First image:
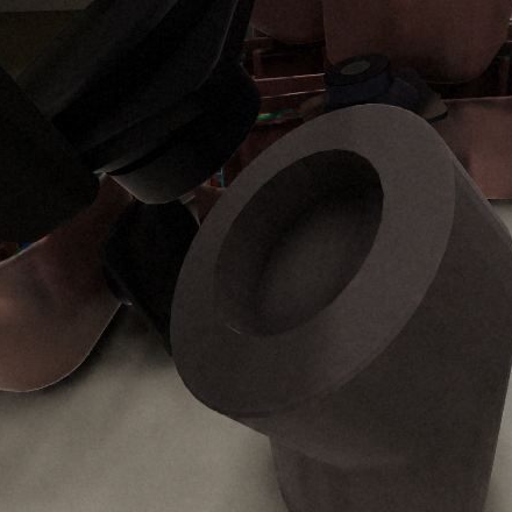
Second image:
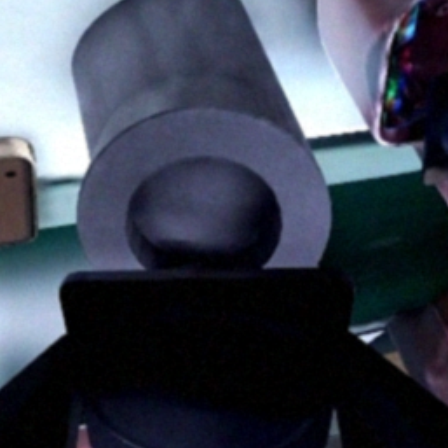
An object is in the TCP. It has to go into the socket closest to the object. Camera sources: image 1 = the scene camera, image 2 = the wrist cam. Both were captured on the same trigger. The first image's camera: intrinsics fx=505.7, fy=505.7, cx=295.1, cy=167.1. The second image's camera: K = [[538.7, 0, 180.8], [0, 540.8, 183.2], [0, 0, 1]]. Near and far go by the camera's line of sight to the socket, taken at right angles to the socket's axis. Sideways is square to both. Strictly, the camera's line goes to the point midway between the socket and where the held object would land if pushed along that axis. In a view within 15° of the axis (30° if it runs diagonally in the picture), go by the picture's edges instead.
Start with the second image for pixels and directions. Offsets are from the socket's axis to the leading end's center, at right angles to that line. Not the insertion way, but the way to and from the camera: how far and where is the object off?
2.8 mm too far from the camera

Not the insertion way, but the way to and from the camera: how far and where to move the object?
2.8 mm closer to the camera

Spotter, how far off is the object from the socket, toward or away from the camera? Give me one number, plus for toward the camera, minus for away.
-2.8 mm

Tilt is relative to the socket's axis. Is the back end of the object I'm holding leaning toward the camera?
No.
